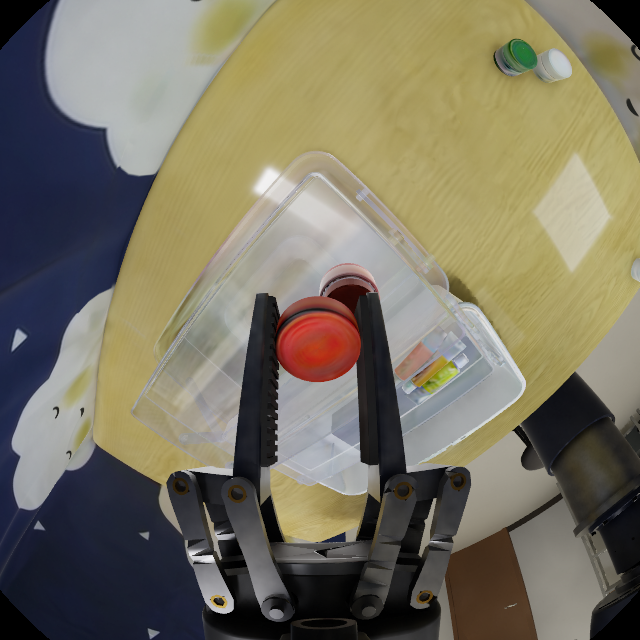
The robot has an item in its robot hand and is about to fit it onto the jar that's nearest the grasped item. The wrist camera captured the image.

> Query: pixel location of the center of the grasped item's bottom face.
[317, 333]

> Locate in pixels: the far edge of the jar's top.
[350, 335]

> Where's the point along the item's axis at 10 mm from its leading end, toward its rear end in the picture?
[317, 346]

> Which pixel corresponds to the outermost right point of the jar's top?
[379, 310]

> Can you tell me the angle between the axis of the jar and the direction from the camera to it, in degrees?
26

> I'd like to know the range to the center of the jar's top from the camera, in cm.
14.3 cm

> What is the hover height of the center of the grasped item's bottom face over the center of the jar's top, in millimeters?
25.7

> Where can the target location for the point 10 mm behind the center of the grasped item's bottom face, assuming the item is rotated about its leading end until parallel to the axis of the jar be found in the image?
[316, 346]

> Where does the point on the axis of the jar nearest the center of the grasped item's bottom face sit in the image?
[354, 337]

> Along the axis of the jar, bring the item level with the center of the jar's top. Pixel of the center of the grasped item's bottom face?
[319, 307]

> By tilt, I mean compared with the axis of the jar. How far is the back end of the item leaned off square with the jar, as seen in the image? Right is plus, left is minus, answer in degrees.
3°

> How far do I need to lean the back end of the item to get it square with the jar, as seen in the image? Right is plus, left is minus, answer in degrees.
-3°

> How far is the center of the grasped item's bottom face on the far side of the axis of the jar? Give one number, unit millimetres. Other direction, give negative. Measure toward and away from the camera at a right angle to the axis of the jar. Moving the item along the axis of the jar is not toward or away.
-2.2

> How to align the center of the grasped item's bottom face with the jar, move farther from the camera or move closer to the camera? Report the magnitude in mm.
2.2 mm farther
